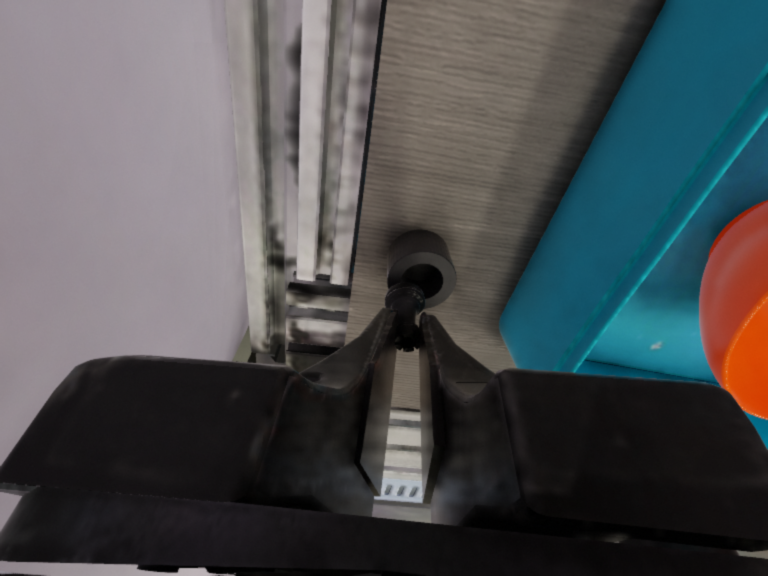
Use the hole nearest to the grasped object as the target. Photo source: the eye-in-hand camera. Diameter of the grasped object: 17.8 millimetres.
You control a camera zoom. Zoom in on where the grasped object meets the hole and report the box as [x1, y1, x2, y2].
[340, 240, 460, 360]
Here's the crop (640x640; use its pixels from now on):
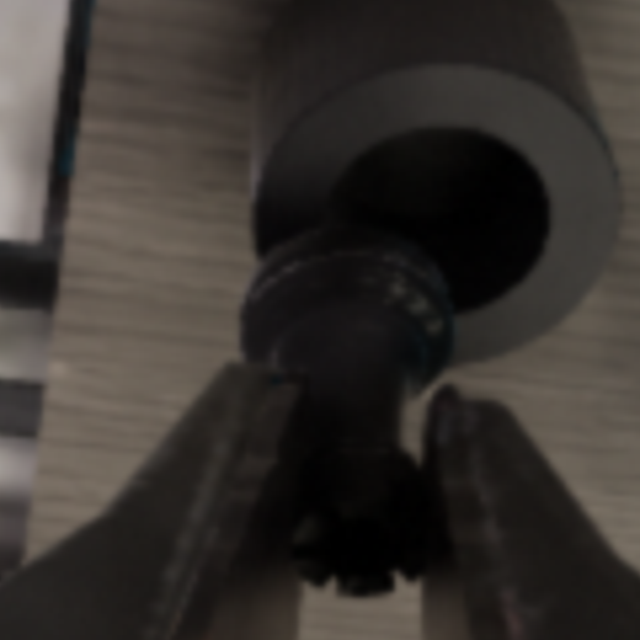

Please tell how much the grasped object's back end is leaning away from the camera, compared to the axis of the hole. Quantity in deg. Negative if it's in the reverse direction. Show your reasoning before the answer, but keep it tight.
Leading end at (343, 302)
20 mm back along its center line: (358, 476)
If it were straight, that would be at (356, 456)
The difference has a component of 21.6 px away from the camera
At about 10.12 px/mm, that's 21.6 / 10.12 = 2.1 mm
Its back end leans asin(2.1 / 20) = 6° that way, so its leading end points towards the camera
=> 6

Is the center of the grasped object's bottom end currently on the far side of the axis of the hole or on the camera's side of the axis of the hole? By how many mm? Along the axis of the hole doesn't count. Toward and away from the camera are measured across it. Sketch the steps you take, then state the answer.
Leading end at (343, 302), hole at (436, 225)
Gap along the axis ≈ 4.0 mm
Pushed straight in, it lands at (341, 274)
Its miss has a component of 38.4 px away from the camera
Scale that way ≈ 9.72 px/mm
Offset = 38.4 / 9.72 = 4.0 mm
=> Far side, 4.0 mm

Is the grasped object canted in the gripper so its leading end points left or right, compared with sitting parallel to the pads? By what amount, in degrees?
Left, 6°
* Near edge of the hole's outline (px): (426, 127)
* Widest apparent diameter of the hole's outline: 229 px
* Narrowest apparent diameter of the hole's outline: 189 px
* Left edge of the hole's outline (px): (323, 238)
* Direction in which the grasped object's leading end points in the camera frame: [-0.01, -0.64, 0.76]
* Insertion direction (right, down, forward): [0.00, -0.56, 0.83]
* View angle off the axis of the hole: 34°
